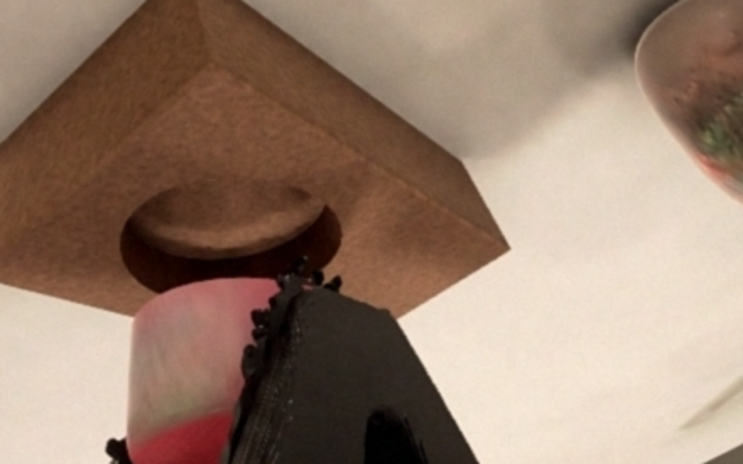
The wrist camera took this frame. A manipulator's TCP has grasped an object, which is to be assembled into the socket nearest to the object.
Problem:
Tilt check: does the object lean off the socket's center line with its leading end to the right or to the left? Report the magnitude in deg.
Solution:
5.7 deg right
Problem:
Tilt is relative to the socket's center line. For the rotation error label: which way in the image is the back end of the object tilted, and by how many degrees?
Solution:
Left, 5.7°
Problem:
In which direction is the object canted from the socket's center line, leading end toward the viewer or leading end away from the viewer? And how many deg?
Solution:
0.4 deg toward
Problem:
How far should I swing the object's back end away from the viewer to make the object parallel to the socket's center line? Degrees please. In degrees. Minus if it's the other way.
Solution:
-0.4
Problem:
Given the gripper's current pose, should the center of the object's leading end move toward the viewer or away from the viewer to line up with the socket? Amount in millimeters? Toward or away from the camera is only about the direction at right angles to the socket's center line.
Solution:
0 mm
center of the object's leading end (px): (251, 337)
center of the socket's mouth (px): (233, 247)
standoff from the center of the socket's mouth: 13 mm
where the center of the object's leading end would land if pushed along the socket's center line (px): (233, 249)
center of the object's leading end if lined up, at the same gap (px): (251, 336)
